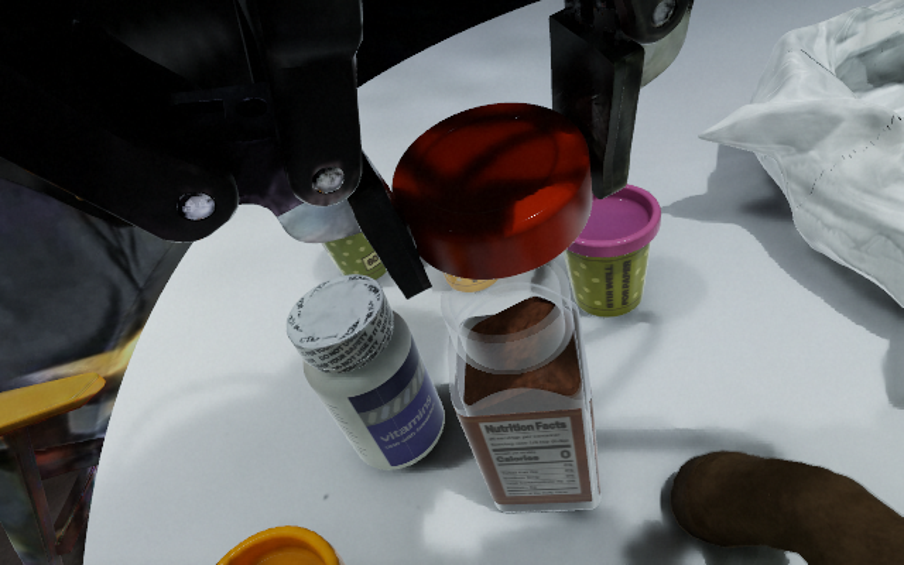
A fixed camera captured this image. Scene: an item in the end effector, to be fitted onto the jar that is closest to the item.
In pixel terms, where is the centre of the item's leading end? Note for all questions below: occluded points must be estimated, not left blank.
(496,206)
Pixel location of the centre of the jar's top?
(503,291)
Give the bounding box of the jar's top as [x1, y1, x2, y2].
[440, 248, 569, 341]
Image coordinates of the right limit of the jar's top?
(568,276)
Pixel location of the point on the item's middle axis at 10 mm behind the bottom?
(488,174)
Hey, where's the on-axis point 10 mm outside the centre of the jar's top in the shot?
(497,266)
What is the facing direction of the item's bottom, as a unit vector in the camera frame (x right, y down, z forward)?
[0.24, 0.59, 0.77]
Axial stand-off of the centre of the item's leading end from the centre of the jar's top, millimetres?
33.9 mm
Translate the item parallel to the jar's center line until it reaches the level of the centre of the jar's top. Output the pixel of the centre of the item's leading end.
(517,303)
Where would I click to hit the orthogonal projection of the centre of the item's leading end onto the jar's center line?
(480,195)
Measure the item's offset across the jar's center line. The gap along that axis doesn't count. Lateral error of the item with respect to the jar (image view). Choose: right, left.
Right
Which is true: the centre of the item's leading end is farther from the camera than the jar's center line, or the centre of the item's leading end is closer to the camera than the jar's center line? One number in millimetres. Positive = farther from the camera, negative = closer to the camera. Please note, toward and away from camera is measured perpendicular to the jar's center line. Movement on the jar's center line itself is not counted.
-6.3
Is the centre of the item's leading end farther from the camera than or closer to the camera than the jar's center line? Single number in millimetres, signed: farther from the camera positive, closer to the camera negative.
-6.3
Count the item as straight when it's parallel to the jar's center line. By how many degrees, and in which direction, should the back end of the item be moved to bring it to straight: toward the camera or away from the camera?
10°, away from the camera
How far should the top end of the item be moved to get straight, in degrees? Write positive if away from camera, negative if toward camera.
+10°
